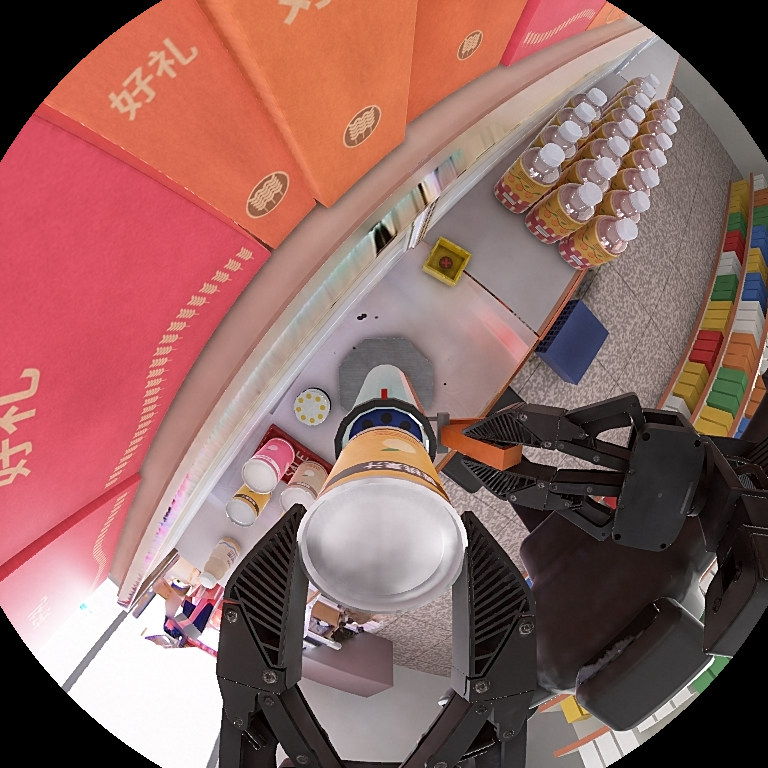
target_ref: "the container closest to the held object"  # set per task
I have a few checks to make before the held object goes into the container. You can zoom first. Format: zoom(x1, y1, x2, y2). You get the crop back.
zoom(230, 370, 520, 660)
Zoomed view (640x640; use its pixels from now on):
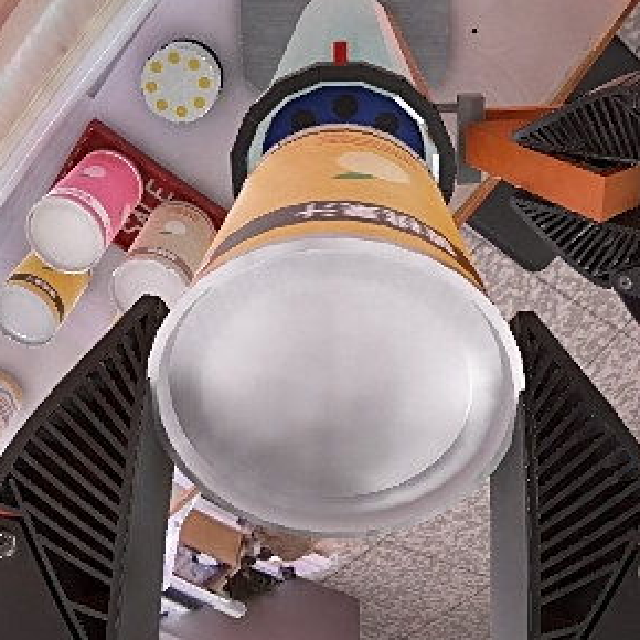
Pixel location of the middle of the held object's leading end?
[340, 226]
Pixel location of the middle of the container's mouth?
[343, 174]
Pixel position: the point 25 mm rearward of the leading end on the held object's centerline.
[339, 258]
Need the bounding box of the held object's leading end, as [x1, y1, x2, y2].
[235, 123, 446, 319]
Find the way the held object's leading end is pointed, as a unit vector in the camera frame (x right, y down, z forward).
[0.01, -0.05, 1.00]
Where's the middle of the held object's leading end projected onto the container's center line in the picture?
[342, 225]
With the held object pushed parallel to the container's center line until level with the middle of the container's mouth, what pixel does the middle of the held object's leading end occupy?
[341, 175]
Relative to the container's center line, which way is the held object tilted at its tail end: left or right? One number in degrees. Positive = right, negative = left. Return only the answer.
0
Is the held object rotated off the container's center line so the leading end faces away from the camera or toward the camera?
away
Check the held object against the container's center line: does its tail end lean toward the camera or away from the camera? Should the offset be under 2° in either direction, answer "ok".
toward
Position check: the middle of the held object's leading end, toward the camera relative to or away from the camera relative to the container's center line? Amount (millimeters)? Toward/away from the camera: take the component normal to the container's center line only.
0.4 mm away
